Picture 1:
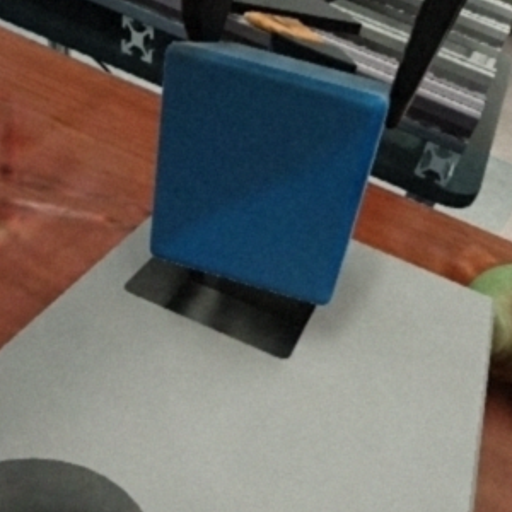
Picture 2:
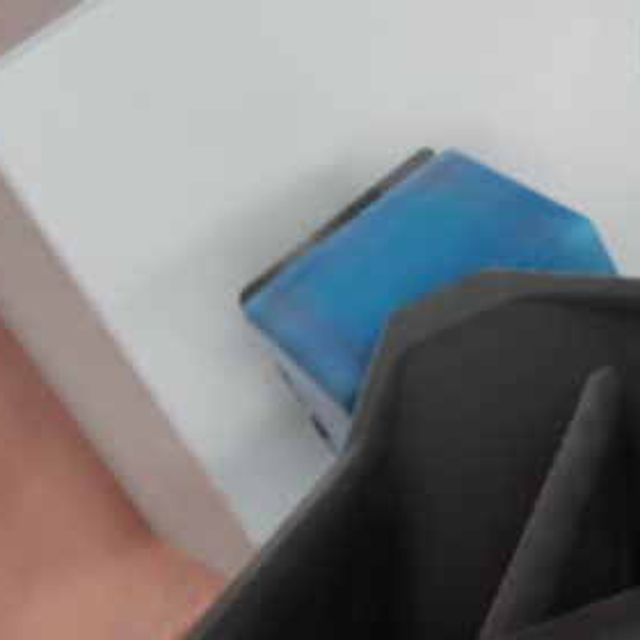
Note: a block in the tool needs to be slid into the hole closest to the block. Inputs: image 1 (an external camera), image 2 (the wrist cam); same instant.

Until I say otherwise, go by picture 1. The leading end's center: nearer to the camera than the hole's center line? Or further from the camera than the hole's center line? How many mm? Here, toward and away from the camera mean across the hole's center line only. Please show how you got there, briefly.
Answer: Picture 1: leading end at (258, 253), hole at (238, 277)
Picture 2: leading end at (406, 320), hole at (395, 323)
Let g be the gap along the axis, d the offset away from picture 1's camera, and s the offset to the right in picture 1
s ≈ 2.6 mm
In picture 1 it looks 5.1 mm out along the axis: 0.8 g + 0.6 d - 0.01 s = 5.1
In picture 2 it looks -0.6 mm across the axis (down is positive): 0.88 d - 0.48 s = -0.6
Solving: g = 5.9 mm, d = 0.7 mm
Answer: further, 0.7 mm

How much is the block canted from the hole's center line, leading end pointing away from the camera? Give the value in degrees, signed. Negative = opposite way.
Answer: -13

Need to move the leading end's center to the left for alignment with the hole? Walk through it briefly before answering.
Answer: Leading end at (258, 253), hole at (238, 277)
Gap along the axis ≈ 5.9 mm
Pushed straight in, it lands at (252, 278)
Its miss has a component of 13.8 px to the right
Scale that way ≈ 5.22 px/mm
Offset = 13.8 / 5.22 = 2.6 mm
Answer: yes

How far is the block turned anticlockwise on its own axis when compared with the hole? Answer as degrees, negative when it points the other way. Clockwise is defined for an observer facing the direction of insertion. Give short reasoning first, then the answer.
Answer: Across its leading end, its midline runs from (179, 231) to (338, 276)
Matched to the hole, that would run from (182, 229) to (337, 279)
So it's rolled about 5° anticlockwise
Answer: 5

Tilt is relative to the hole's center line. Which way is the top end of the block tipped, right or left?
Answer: It's tipped left.

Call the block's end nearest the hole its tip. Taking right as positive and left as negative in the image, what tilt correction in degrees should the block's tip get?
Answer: -3°
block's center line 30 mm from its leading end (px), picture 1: (294, 72)
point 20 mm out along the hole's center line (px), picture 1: (260, 182)
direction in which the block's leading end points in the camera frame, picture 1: [-0.21, 0.81, 0.55]
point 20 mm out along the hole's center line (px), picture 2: (493, 346)
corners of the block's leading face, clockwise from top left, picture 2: (233, 304), (449, 139), (558, 334), (366, 489)
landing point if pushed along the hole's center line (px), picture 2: (379, 314)
